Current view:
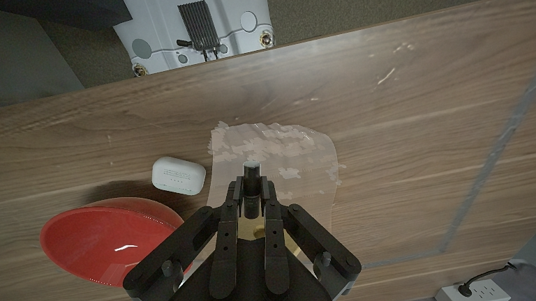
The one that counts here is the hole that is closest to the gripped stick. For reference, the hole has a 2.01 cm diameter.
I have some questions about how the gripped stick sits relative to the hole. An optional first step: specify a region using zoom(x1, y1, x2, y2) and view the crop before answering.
zoom(170, 150, 300, 280)
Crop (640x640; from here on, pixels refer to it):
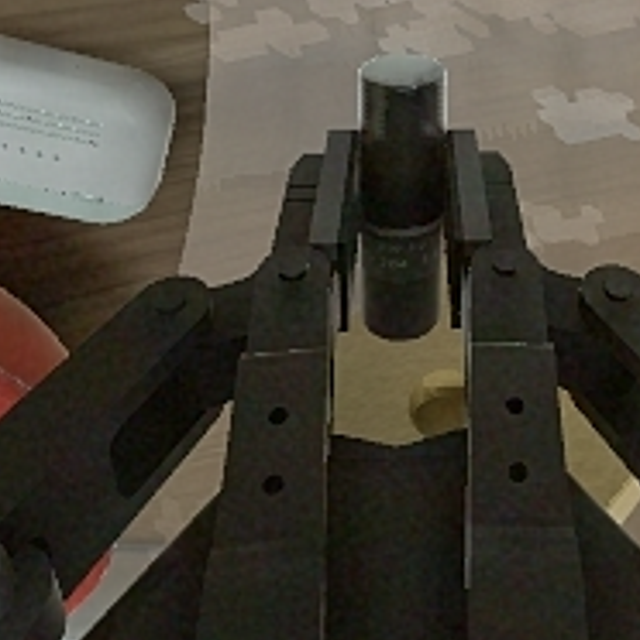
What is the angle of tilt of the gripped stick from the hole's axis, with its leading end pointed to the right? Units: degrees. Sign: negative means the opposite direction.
2
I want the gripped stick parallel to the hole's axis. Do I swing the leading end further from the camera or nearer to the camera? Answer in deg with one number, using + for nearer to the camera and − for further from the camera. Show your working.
Leading end at (401, 316)
50 mm back along its center line: (402, 119)
If it were straight, that would be at (407, 141)
The difference has a component of 25.1 px further from the camera
At about 2.96 px/mm, that's 25.1 / 2.96 = 8.5 mm
Its tail end leans asin(8.5 / 50) = 10° that way, so its leading end points nearer to the camera
Final answer: -10
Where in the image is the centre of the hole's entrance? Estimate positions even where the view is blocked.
(448, 405)
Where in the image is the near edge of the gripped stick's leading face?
(397, 344)
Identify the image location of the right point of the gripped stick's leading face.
(440, 316)
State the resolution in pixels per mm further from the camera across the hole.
3.7
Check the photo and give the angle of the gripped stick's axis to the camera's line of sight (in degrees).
50°
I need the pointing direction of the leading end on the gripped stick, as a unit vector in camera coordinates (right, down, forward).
[-0.04, 0.95, 0.30]
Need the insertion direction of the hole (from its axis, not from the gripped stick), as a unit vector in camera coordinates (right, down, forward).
[-0.07, 0.89, 0.46]
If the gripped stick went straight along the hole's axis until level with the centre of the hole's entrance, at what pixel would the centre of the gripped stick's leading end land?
(397, 405)
